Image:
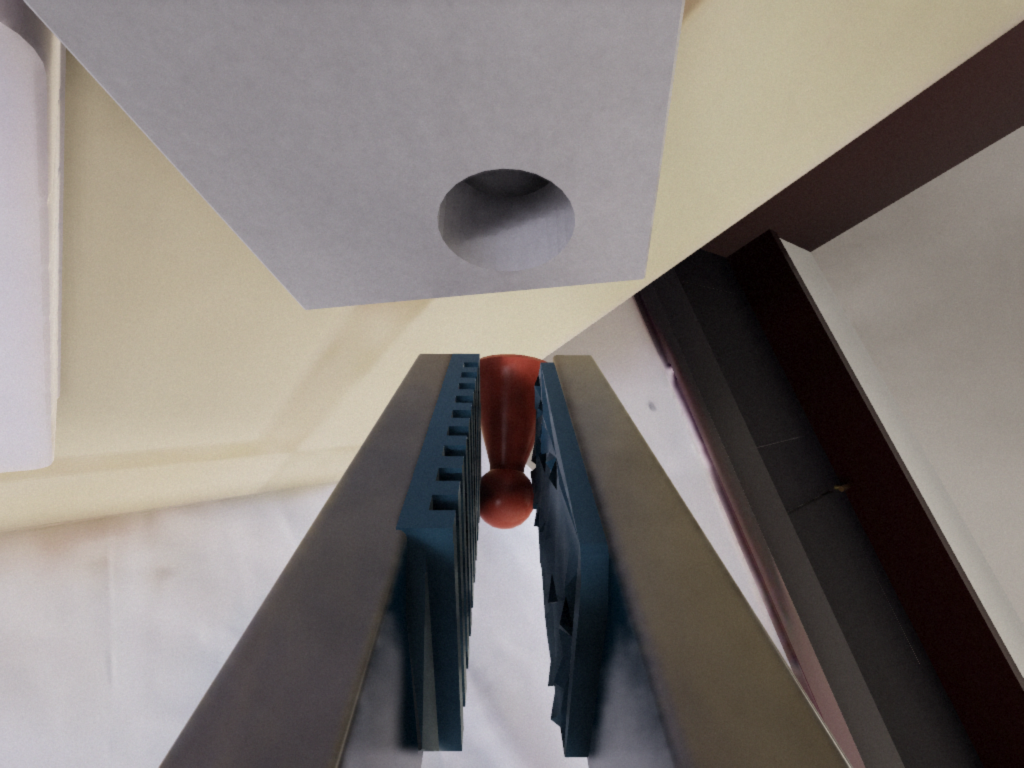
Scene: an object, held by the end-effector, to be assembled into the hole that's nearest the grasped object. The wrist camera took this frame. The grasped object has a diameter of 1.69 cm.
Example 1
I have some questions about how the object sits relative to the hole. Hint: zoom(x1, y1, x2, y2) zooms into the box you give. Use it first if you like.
zoom(200, 100, 710, 610)
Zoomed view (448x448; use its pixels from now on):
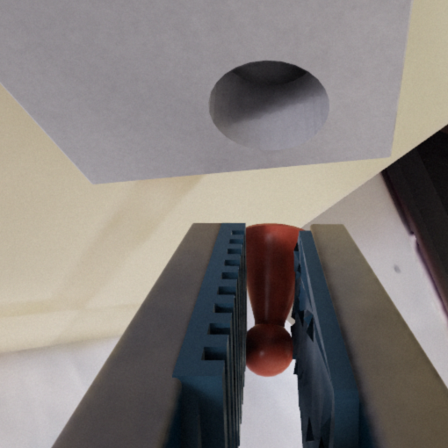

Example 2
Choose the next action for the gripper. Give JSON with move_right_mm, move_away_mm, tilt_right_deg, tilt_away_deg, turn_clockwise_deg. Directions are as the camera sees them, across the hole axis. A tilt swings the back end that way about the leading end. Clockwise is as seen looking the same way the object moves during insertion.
{"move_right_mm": -1.4, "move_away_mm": -25.5, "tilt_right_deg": 4, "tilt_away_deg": -5, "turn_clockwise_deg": 0}

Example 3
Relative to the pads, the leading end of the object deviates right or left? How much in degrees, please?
Right, 4.4°

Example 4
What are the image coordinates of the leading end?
(276, 239)

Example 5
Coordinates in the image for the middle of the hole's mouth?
(269, 111)

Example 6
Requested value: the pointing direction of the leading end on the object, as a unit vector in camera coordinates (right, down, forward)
[0.08, -0.93, 0.36]

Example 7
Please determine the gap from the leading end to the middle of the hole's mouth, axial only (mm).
9 mm

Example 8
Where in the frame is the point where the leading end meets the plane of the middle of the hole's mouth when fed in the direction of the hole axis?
(276, 201)

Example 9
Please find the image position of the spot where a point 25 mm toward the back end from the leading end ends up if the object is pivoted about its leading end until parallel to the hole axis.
(276, 367)
